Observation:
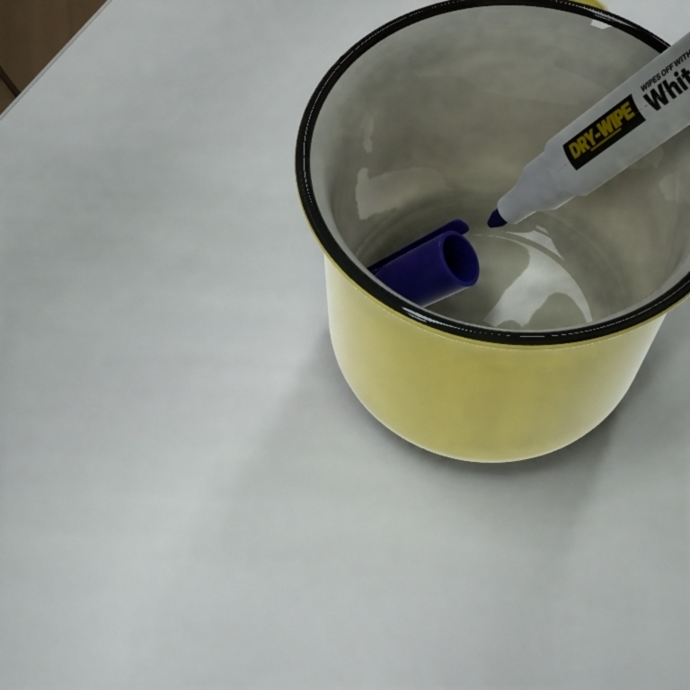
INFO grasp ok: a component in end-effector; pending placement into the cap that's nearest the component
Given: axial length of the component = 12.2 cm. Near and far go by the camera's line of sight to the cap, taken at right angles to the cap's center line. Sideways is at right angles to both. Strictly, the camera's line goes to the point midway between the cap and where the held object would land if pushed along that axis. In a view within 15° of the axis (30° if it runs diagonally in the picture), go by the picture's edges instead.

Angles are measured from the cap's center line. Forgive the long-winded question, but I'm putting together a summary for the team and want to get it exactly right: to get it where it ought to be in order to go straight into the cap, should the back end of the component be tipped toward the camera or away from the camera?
Away

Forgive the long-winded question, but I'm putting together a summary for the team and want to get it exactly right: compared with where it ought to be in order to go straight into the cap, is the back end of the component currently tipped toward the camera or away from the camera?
Toward

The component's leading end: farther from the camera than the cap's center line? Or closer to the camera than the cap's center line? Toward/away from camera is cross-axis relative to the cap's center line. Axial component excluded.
closer

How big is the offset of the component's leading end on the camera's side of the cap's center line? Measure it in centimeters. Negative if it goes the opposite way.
+0.14

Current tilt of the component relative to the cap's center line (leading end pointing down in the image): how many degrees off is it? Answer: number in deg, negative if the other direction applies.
+7

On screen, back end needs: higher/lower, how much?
Lower, 7°

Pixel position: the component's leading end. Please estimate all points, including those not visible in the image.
(489, 225)

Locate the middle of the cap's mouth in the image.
(460, 258)

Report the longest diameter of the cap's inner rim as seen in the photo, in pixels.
51 px

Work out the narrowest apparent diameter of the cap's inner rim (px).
29 px

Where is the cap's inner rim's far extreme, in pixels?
(473, 251)

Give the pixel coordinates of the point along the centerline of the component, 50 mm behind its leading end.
(641, 113)

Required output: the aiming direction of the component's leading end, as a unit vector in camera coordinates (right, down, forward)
[-0.52, 0.37, 0.77]

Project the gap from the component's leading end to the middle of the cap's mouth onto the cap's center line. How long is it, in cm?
1.31 cm

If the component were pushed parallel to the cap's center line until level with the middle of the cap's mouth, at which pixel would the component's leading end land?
(450, 244)

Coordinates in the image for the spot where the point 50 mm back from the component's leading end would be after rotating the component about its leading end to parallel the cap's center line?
(668, 133)

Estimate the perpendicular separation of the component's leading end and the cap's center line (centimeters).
0.44 cm
